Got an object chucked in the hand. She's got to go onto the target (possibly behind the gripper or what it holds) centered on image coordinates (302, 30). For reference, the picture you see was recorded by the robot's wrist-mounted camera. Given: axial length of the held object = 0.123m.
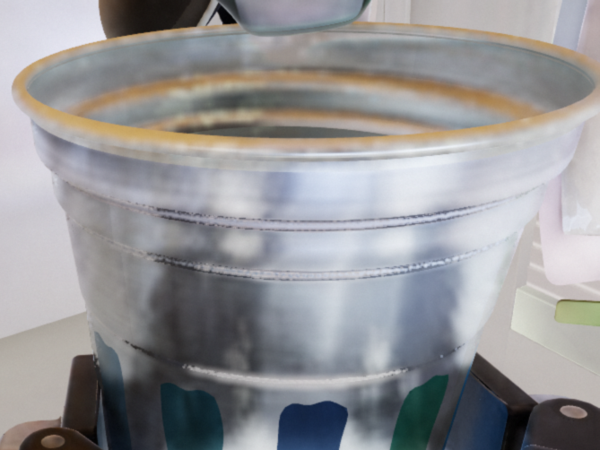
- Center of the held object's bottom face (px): (291, 60)
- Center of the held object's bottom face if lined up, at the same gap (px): (303, 66)
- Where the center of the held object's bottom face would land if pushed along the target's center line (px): (290, 25)

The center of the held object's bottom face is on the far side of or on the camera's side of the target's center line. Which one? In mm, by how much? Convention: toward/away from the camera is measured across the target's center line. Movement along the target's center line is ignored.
6.4 mm to the far side
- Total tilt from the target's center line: 6 degrees
